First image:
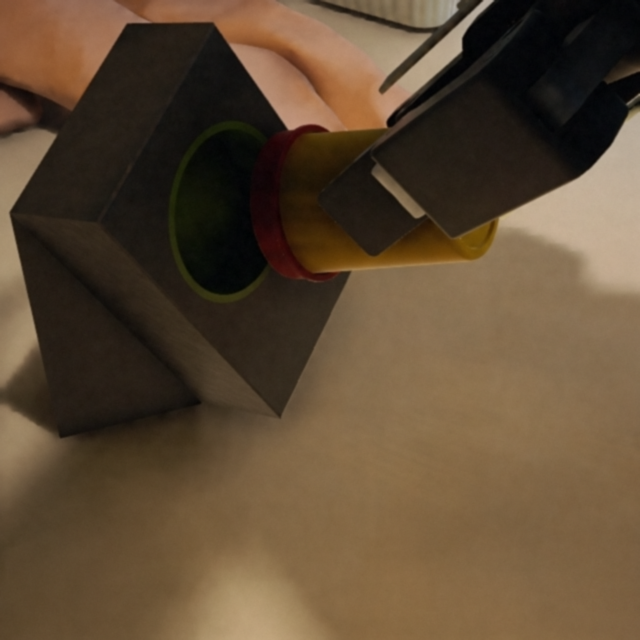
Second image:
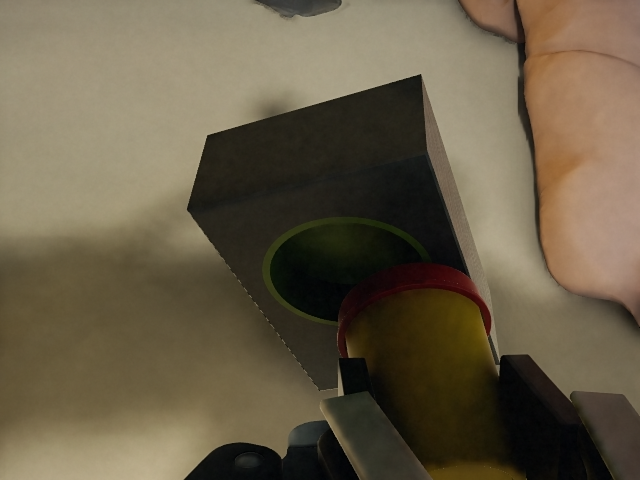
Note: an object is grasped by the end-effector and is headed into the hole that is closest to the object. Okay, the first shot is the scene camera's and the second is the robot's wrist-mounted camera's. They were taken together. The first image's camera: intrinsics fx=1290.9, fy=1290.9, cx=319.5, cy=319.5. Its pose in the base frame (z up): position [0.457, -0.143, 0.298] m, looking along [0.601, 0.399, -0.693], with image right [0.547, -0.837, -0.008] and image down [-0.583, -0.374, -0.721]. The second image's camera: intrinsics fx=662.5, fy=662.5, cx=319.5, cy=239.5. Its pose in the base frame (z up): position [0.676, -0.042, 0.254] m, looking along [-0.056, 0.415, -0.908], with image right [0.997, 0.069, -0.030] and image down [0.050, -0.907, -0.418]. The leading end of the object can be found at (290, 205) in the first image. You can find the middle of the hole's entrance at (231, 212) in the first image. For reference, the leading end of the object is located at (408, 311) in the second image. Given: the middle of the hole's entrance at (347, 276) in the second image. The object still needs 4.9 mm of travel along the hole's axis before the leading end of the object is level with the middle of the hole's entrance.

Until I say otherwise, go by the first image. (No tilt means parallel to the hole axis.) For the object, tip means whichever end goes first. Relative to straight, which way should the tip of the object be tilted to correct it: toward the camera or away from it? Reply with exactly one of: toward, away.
away
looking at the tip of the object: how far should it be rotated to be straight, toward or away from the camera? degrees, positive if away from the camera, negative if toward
+4°
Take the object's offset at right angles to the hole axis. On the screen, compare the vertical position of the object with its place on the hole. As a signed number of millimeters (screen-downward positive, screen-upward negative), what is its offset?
-3.7 mm
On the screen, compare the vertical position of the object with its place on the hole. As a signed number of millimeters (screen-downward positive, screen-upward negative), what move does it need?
+3.7 mm
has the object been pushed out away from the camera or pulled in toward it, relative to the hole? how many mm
pushed out away from the camera, 20.0 mm
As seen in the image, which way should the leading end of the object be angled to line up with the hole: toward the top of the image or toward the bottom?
top
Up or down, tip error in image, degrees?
Down 8°
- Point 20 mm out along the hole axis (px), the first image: (288, 218)
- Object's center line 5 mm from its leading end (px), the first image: (305, 204)
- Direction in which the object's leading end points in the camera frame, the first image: [-0.85, 0.01, 0.53]
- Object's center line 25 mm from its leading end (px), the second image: (425, 382)
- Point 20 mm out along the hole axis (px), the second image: (345, 334)
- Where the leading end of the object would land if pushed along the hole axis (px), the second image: (408, 297)
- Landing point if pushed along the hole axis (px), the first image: (277, 203)
